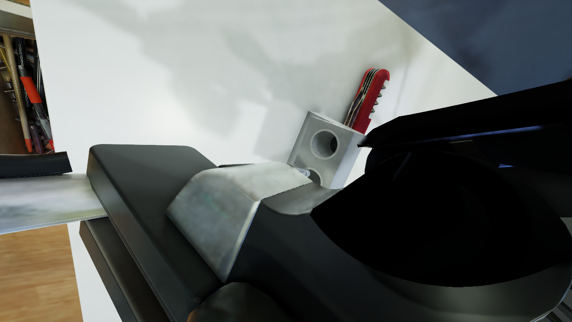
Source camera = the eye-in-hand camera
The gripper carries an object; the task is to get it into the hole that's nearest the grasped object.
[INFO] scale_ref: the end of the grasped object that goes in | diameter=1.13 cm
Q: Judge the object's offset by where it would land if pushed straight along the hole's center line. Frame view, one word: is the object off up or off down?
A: up

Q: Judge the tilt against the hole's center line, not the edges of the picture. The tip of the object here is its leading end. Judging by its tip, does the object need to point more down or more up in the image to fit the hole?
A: up

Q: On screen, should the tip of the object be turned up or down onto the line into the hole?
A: up

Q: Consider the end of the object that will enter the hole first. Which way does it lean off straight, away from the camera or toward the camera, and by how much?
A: Toward the camera, 4°

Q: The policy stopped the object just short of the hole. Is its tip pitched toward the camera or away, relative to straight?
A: Its tip is pitched toward the camera.

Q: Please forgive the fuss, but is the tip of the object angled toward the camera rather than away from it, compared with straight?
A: Yes
